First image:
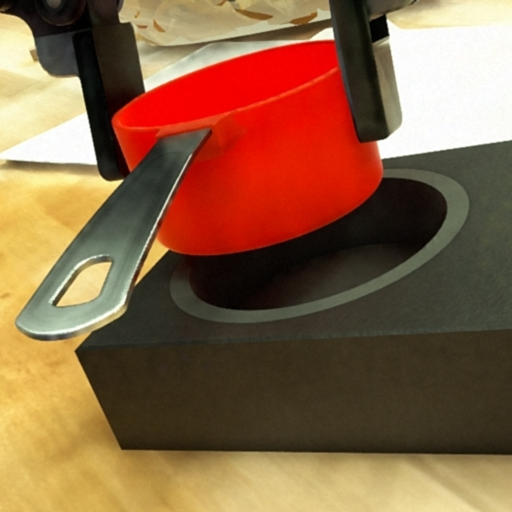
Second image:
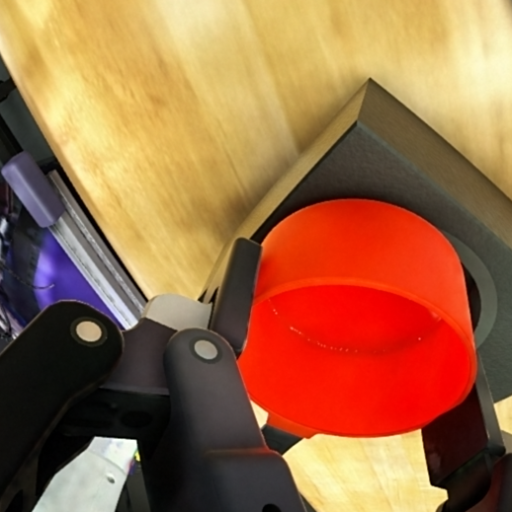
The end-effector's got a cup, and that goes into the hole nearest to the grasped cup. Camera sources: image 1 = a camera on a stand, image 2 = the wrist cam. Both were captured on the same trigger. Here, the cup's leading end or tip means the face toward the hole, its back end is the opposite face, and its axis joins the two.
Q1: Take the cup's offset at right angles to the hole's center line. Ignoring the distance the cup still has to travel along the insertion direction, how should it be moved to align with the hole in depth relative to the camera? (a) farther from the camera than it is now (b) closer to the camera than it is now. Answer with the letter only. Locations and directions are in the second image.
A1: a

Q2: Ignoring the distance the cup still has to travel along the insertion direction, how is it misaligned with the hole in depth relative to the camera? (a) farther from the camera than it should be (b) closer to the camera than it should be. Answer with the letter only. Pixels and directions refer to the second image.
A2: b

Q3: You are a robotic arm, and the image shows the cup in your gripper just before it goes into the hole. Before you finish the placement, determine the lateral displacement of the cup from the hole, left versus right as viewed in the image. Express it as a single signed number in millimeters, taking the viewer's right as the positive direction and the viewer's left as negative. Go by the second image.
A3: -7.2 mm

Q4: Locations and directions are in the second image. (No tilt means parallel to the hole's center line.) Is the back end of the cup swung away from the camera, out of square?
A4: No

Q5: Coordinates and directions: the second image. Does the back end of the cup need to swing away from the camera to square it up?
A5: Yes

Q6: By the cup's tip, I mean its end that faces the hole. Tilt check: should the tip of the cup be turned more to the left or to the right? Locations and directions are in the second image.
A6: right

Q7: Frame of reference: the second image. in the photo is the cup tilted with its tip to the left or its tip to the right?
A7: left

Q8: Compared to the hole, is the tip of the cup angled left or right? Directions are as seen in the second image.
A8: Left.
